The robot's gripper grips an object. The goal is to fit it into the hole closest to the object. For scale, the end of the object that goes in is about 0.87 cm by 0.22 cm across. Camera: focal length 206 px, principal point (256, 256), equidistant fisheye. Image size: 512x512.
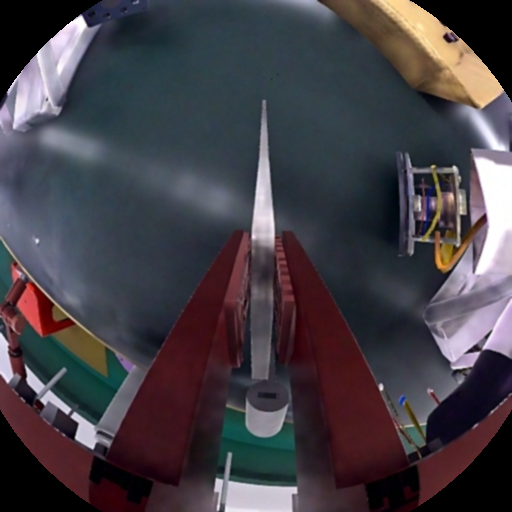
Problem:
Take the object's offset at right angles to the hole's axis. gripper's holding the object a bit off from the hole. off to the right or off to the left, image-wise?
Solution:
to the left

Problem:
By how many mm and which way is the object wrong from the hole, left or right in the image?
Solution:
5.6 mm left

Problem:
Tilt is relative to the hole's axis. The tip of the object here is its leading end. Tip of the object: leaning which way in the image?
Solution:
Right

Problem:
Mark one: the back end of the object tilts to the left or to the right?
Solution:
left

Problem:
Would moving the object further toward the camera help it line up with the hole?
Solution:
Yes

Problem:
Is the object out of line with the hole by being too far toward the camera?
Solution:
No

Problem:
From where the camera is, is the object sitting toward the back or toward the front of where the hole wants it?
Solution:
back

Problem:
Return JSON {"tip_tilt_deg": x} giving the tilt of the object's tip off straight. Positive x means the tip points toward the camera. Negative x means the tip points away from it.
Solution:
{"tip_tilt_deg": -1.9}
